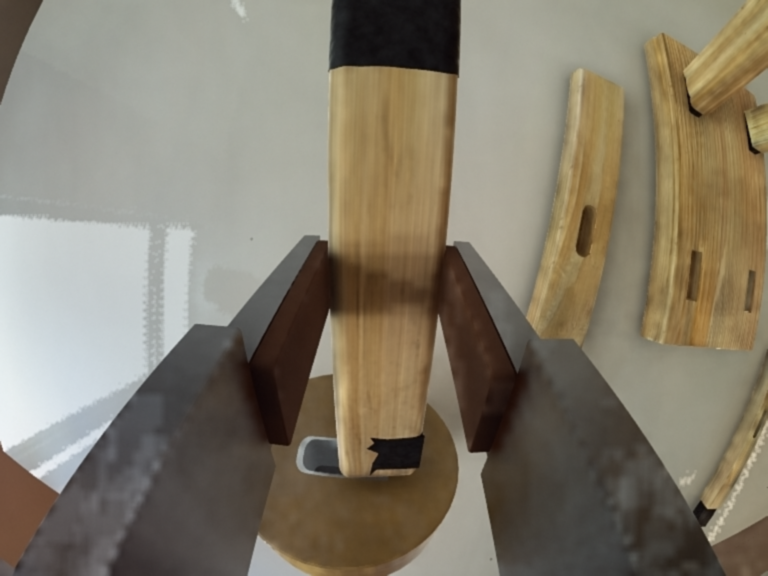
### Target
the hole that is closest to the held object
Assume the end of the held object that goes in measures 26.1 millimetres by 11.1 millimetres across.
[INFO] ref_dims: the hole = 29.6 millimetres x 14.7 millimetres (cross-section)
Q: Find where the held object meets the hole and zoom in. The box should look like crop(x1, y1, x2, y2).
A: crop(150, 146, 580, 576)
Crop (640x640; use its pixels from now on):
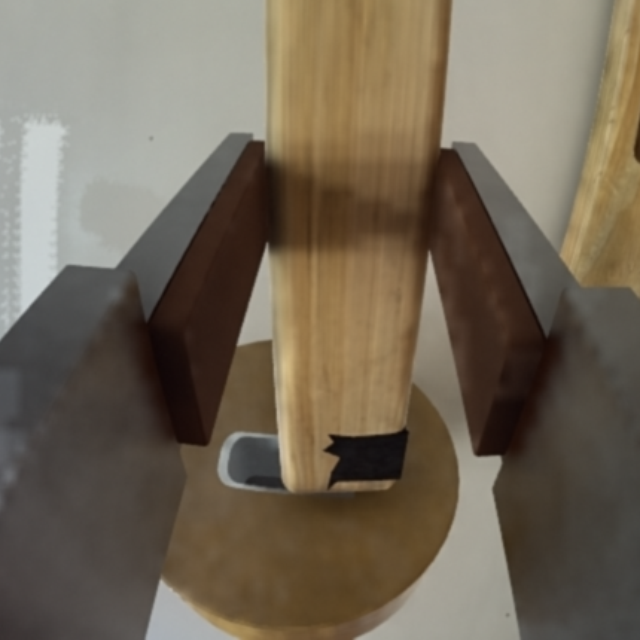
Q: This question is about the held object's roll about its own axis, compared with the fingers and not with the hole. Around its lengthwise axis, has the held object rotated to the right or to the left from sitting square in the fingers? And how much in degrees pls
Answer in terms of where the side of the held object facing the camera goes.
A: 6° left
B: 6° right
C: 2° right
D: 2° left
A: B
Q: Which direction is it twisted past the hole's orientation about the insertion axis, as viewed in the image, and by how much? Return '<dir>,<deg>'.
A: counterclockwise,7
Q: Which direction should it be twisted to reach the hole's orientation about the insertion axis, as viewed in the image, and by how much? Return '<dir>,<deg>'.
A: clockwise,7
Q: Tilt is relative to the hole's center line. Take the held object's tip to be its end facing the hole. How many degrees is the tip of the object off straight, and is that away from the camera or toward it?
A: 11°, toward the camera
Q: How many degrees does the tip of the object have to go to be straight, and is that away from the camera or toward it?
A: 11°, away from the camera
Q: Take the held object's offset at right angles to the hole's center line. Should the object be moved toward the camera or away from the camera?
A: away from the camera
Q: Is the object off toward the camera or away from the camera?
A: toward the camera
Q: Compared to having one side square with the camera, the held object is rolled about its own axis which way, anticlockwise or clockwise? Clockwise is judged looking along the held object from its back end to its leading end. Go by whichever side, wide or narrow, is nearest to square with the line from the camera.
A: anticlockwise
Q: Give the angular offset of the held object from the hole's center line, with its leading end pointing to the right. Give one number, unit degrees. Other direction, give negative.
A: -1
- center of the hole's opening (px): [287, 463]
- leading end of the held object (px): [339, 476]
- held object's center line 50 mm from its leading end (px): [346, 298]
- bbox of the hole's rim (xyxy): [227, 436, 347, 492]
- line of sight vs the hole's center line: 28°
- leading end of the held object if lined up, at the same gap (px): [285, 449]
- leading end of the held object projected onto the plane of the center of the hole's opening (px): [338, 489]
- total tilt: 11°
